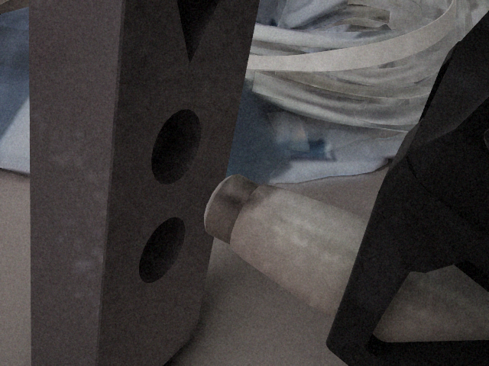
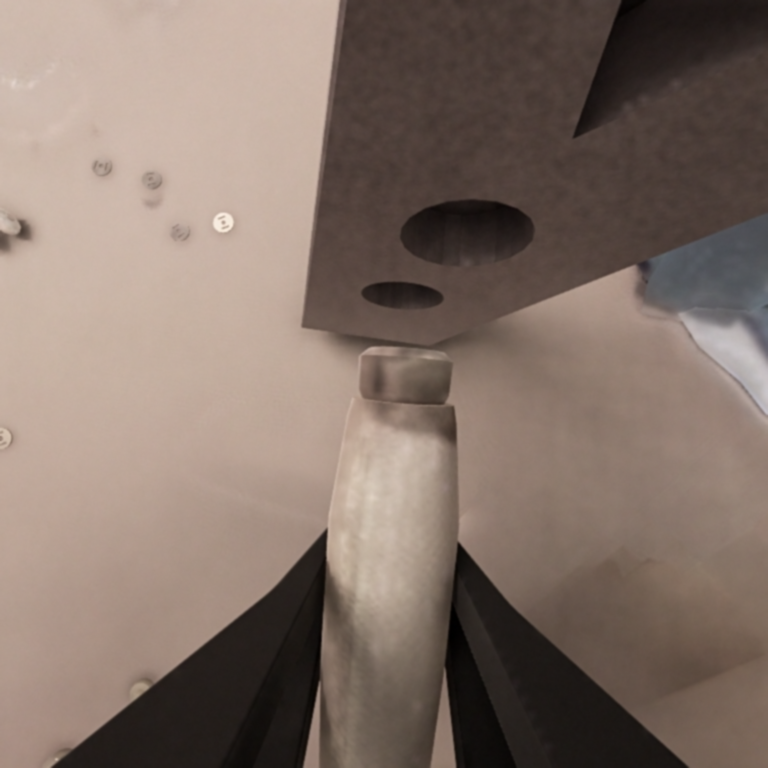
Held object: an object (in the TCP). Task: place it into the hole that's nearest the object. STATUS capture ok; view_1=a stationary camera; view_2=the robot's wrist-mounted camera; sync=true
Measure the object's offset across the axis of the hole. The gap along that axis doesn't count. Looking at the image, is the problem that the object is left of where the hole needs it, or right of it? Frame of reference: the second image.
It's left of it.
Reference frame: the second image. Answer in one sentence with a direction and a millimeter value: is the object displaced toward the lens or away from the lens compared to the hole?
It is displaced 5 mm away from the lens.
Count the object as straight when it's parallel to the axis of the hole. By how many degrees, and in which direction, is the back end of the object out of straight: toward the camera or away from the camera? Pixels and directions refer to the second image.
5°, away from the camera
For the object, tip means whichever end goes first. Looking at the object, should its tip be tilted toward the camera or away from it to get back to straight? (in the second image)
away
